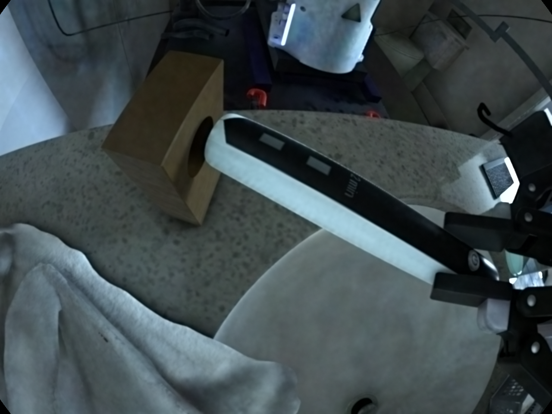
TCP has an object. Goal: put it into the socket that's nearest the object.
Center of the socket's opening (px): [201, 147]
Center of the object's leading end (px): [219, 138]
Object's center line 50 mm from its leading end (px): [330, 193]
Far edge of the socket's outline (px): [209, 148]
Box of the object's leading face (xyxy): [203, 112, 233, 163]
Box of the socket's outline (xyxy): [187, 115, 213, 178]
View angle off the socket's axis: 74 deg
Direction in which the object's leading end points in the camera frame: [-0.89, -0.46, 0.03]
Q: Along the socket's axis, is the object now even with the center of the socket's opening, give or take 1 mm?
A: No
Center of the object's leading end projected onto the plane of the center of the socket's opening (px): [203, 133]
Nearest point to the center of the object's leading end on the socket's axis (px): [216, 151]
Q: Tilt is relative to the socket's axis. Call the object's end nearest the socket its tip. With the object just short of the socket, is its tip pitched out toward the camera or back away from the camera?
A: Back away from the camera
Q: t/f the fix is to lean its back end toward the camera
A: false
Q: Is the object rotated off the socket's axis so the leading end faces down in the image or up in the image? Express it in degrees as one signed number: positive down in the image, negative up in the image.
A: -8
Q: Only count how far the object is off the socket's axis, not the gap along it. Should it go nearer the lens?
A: No
